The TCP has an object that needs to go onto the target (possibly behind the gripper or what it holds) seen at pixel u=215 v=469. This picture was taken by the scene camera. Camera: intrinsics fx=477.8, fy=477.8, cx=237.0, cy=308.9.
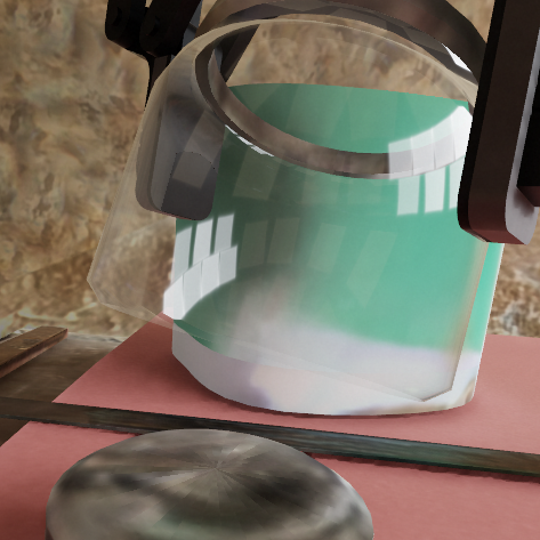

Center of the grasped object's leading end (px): (258, 353)
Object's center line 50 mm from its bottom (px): (322, 139)
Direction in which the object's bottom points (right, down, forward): [-0.29, 0.95, -0.10]
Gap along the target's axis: 28 mm
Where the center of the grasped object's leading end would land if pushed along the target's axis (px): (245, 475)

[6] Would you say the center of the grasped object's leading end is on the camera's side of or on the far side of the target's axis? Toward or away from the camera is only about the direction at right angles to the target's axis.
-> Camera's side

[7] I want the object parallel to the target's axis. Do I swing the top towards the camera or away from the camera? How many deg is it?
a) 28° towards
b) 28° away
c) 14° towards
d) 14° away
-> c

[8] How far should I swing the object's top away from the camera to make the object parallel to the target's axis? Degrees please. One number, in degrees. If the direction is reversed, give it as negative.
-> -14
